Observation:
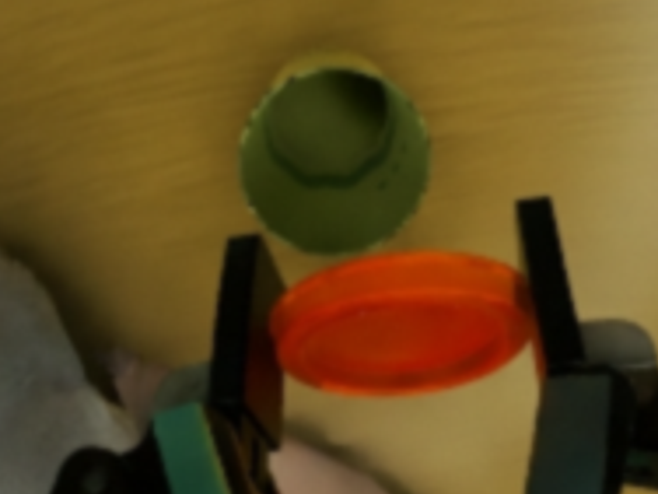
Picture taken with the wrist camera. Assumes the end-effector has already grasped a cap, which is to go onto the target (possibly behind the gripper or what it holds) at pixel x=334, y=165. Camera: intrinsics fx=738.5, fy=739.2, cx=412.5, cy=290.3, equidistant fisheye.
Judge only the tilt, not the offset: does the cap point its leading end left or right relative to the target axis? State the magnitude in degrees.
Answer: Left, 4 degrees

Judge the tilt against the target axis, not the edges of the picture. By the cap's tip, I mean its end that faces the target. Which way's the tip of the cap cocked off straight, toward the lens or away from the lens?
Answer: Toward

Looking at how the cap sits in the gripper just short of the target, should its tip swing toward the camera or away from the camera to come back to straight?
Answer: Its tip should swing 35° away from the camera.

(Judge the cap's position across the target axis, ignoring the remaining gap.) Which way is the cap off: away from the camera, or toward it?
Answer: away

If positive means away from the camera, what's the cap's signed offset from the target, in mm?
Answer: +19.3 mm
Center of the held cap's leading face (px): [403, 318]
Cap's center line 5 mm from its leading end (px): [405, 341]
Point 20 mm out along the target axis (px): [329, 196]
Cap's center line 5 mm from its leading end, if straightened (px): [404, 331]
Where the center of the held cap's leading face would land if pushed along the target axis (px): [397, 244]
